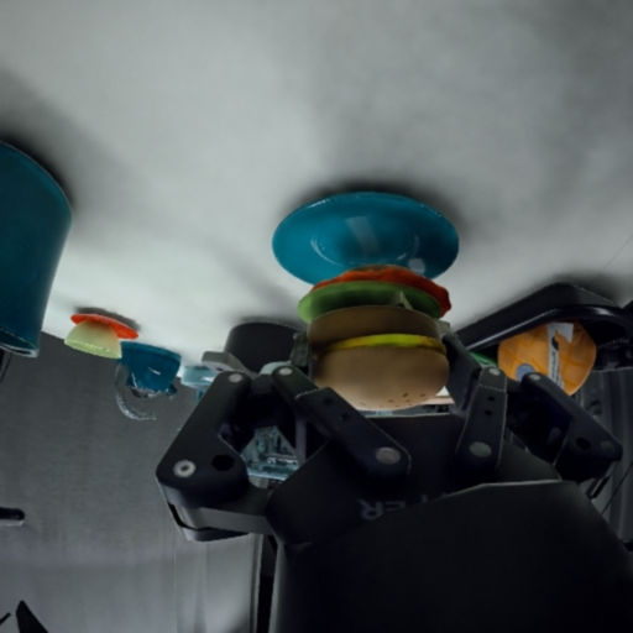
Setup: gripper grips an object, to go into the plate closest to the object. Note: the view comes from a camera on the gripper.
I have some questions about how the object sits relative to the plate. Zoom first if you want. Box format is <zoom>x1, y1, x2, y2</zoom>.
<zoom>200, 140, 550, 490</zoom>
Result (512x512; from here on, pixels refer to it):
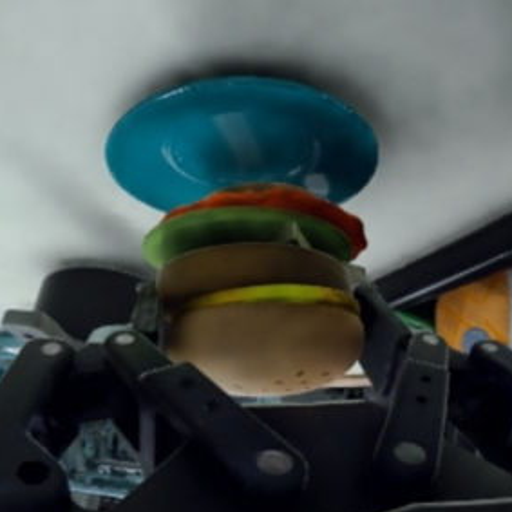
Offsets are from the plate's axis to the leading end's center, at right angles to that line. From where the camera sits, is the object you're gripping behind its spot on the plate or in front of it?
Behind
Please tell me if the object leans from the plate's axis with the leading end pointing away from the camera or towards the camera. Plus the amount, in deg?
Away, 2°
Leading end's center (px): (259, 213)
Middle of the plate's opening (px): (241, 171)
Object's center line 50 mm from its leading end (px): (263, 345)
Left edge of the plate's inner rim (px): (115, 173)
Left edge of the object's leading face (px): (193, 215)
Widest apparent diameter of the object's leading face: 132 px
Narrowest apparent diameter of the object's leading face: 61 px
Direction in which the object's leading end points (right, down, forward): [0.04, -0.93, 0.37]
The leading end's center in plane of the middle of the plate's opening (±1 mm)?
No
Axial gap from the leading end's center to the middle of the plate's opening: 11.5 mm
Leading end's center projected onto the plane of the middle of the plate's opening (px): (259, 186)
